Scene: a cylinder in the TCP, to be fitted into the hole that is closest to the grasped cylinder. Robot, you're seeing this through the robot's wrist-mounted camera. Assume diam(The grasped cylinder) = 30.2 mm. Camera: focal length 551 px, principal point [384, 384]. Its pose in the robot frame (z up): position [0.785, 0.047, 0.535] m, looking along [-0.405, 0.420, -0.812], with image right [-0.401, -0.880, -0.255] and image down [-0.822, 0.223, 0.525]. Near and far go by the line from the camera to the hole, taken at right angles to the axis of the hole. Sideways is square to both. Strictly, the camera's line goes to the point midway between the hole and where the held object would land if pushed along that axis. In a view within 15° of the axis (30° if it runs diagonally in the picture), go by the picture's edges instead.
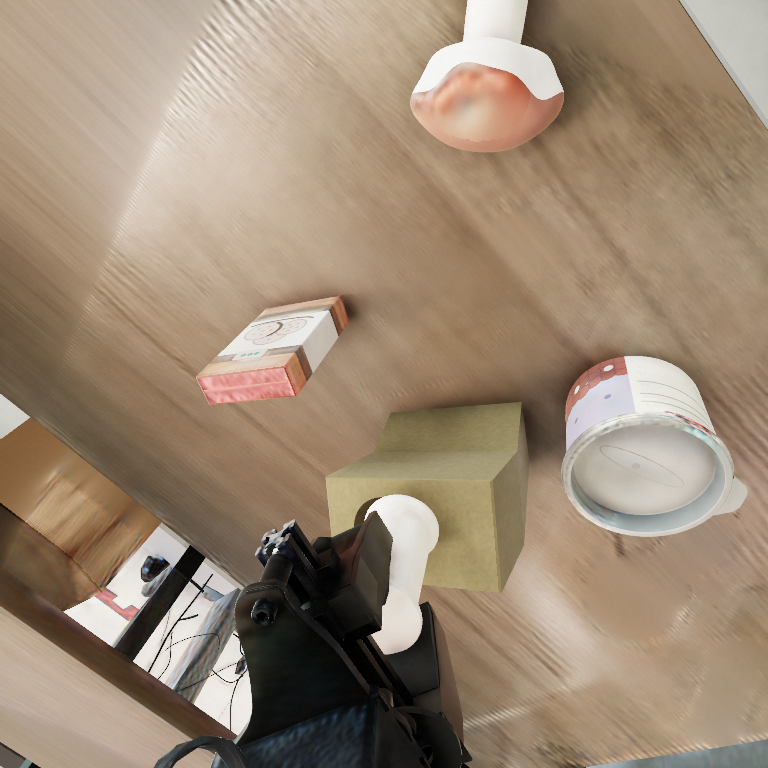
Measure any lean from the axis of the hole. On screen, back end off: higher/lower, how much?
Lower, 18°
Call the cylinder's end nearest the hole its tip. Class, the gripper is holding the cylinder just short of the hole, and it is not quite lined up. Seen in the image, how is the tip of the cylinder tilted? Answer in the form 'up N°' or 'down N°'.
up 18°
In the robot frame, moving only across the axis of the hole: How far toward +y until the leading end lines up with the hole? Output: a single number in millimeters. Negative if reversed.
+14.0
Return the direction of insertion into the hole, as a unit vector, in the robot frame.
[-0.44, 0.00, -0.90]
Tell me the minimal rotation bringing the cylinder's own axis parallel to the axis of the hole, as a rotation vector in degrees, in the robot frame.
[-7, 17, 3]
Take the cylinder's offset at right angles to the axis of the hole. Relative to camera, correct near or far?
Far
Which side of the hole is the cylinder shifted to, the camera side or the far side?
The camera side, 14.6 mm.
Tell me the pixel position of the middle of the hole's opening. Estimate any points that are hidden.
[385, 532]
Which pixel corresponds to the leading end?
[401, 526]
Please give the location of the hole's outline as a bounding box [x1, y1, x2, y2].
[353, 497, 419, 566]
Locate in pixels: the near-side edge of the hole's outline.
[409, 511]
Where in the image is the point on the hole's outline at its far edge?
[363, 552]
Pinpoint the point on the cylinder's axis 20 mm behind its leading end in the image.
[392, 558]
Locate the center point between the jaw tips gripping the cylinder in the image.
[382, 577]
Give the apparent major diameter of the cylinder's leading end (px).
75 px
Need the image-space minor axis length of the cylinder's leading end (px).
61 px
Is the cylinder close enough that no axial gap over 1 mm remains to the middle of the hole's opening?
No
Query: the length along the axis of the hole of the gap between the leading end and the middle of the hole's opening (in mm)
11.6 mm
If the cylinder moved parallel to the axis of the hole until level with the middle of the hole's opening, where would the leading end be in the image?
[412, 517]
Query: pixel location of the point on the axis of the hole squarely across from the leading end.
[374, 541]
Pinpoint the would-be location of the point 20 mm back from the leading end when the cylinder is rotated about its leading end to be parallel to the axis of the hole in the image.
[381, 545]
